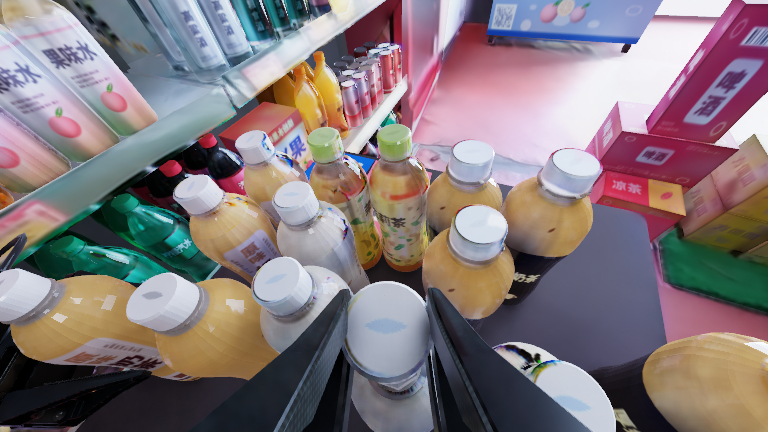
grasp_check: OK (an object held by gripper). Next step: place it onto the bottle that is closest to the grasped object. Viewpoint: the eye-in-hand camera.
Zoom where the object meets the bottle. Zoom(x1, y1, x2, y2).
zoom(280, 260, 450, 430)
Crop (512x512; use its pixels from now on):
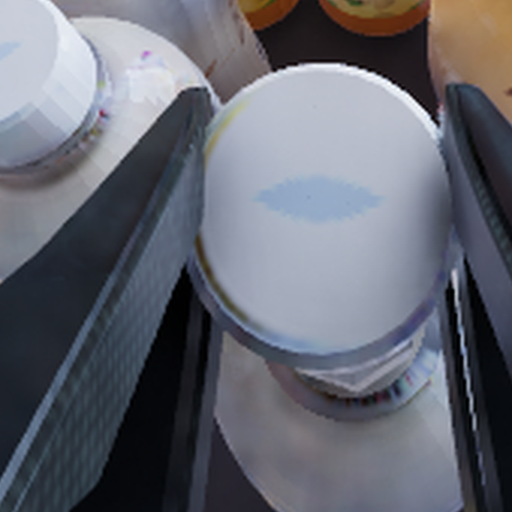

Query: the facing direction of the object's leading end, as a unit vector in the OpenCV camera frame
[0.07, 0.55, 0.83]

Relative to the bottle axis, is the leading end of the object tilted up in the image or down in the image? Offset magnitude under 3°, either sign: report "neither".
up

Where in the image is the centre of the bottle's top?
x=344, y=285

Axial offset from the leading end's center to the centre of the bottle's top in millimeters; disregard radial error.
Unclear when looking along the axis: roughly 28 to 43 mm. A side view would settle it.

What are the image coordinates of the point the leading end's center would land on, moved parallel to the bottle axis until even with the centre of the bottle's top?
x=340, y=275

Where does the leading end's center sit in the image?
x=328, y=227

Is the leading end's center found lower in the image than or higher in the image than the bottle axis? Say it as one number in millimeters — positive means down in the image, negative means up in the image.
-1.5

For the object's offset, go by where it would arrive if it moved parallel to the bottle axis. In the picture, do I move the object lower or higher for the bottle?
Move it lower in the picture.
